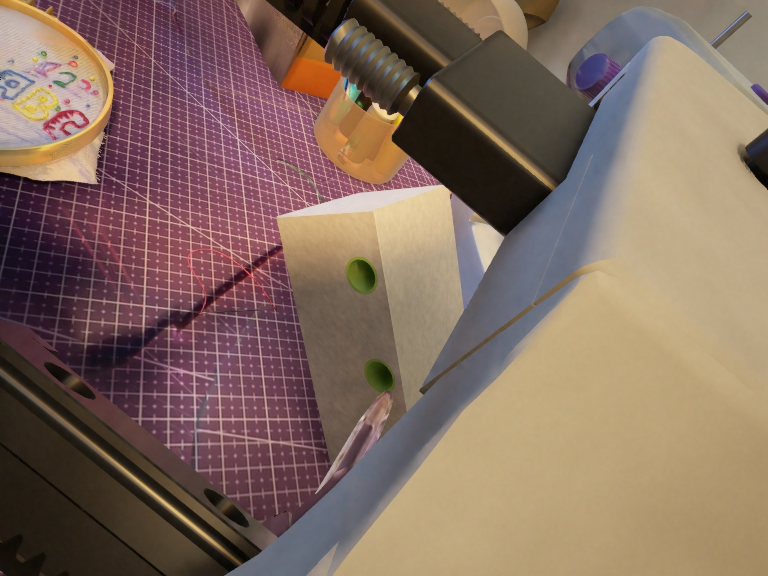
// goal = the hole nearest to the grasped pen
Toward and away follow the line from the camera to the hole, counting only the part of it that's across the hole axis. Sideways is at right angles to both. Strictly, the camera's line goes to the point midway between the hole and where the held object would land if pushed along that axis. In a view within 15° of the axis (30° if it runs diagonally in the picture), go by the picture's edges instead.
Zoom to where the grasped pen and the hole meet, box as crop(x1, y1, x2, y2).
crop(330, 350, 450, 470)
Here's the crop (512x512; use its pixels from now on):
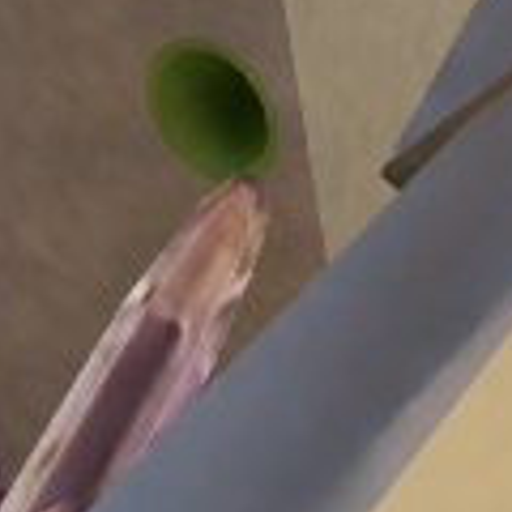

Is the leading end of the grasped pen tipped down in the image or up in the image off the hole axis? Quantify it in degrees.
15 degrees up

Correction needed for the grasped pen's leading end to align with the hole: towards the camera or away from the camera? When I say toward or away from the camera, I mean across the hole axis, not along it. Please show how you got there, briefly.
Leading end at (254, 181), hole at (211, 111)
Gap along the axis ≈ 3.2 mm
Pushed straight in, it lands at (275, 163)
Its miss has a component of 18.7 px towards the camera
Scale that way ≈ 8.38 px/mm
Offset = 18.7 / 8.38 = 2.2 mm
Answer: away

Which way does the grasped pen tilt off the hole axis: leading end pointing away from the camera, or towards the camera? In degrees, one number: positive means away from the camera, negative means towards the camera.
2

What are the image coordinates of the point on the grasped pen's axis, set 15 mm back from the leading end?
(182, 308)

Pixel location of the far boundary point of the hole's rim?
(175, 141)

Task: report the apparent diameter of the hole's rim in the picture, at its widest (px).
137

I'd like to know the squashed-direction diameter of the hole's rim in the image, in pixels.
95

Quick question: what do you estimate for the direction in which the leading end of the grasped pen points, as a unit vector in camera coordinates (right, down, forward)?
[0.37, -0.48, 0.79]

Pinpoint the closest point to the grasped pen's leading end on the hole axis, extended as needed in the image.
(189, 129)
